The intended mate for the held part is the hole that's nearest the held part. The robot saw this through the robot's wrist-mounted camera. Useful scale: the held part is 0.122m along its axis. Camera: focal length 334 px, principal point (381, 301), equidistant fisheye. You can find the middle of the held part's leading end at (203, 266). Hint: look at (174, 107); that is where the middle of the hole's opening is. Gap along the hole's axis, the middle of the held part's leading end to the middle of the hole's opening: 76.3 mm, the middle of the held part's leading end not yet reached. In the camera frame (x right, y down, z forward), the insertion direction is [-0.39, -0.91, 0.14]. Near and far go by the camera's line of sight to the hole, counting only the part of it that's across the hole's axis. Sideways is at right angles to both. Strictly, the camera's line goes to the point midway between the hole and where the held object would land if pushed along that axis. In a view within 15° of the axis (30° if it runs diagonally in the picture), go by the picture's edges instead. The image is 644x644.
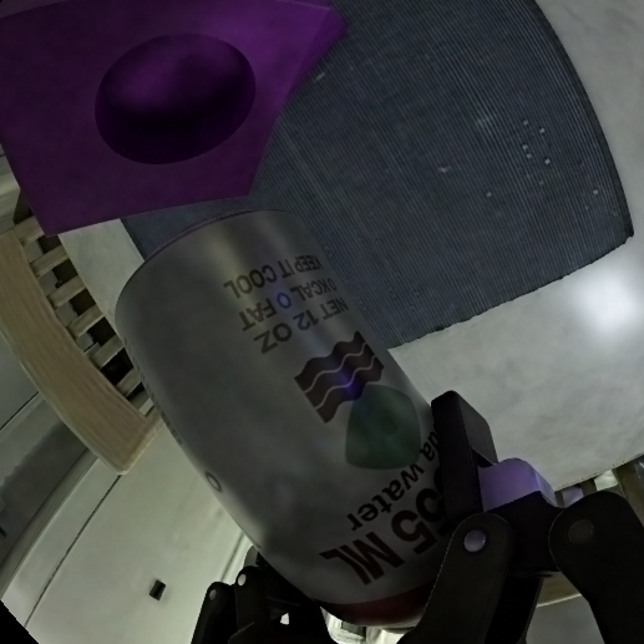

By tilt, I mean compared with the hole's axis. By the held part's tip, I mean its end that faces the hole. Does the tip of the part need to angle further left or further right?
Further right
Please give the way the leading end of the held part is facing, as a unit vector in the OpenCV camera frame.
[-0.58, -0.81, 0.07]
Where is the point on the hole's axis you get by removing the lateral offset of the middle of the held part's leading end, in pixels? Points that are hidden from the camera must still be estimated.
(200, 266)
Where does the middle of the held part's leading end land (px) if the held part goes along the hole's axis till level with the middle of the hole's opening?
(176, 107)
